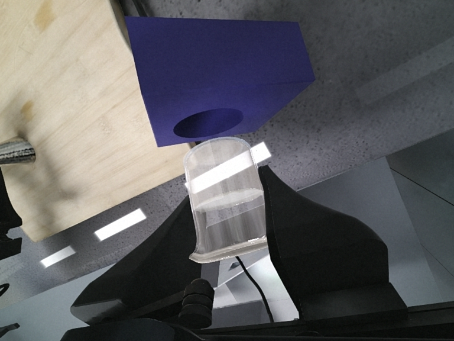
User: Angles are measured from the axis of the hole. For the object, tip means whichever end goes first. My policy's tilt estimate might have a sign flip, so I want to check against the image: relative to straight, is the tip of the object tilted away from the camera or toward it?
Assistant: The tip is tilted away from the camera.

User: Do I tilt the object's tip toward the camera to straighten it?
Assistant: Yes.

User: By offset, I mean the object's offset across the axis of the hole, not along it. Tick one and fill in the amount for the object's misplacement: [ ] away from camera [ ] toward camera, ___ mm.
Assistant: Away from camera, 3.5 mm

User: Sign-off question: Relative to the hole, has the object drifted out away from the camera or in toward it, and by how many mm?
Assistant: Out away from the camera, 3.5 mm

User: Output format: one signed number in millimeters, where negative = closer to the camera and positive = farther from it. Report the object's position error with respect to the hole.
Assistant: 3.5
